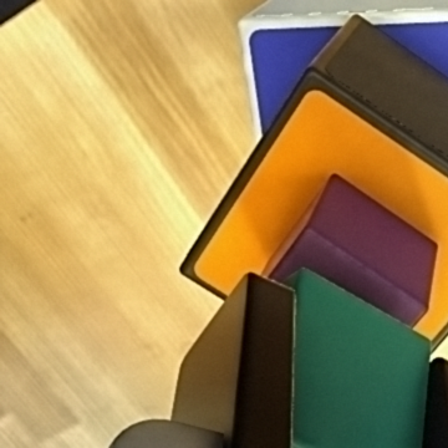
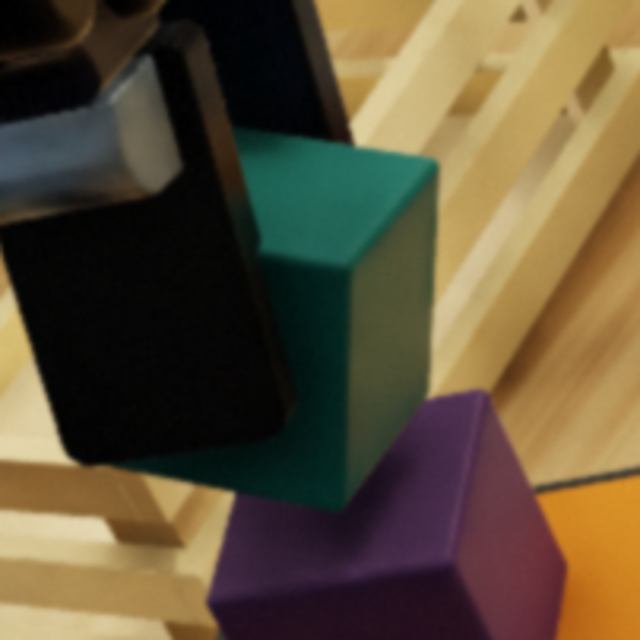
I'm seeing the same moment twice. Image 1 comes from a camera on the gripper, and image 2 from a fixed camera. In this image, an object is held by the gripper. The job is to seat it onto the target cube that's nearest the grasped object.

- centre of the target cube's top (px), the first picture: [328, 319]
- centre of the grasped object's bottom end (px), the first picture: [321, 332]
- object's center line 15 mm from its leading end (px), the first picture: [304, 420]
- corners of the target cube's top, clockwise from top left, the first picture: [305, 225], [431, 310], [348, 405], [228, 328]
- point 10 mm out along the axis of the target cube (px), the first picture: [316, 353]
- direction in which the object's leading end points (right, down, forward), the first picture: [0.10, -0.76, 0.64]
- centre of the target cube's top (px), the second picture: [344, 492]
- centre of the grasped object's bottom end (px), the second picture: [260, 431]
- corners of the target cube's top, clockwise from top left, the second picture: [247, 427], [488, 381], [451, 563], [199, 604]
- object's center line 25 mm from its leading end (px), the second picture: [265, 190]
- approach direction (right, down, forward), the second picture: [0.45, 0.71, 0.54]
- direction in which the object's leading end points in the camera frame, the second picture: [0.06, 0.86, 0.50]
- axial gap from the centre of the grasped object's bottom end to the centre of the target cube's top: 10.5 mm
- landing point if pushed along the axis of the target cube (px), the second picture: [301, 510]
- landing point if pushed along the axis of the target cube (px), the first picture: [333, 298]
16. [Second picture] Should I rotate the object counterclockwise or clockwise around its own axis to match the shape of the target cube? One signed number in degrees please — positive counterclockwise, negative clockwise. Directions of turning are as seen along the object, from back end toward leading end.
+8.4
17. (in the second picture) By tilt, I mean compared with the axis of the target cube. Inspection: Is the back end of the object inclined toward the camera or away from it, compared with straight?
The back end is inclined 3.6° away from the camera.
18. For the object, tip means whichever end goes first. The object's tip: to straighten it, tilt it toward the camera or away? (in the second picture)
Away, by 3.6°.
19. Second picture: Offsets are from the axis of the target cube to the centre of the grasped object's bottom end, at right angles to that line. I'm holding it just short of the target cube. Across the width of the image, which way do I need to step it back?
To the right.
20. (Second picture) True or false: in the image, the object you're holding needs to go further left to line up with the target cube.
False
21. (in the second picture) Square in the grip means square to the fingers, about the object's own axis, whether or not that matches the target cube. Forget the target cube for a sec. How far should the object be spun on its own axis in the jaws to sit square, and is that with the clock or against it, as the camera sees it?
6.5 degrees against the clock
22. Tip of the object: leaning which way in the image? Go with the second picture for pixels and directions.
Left
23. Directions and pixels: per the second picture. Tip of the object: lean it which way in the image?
Right
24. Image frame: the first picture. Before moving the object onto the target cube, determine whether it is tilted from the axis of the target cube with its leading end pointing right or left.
left
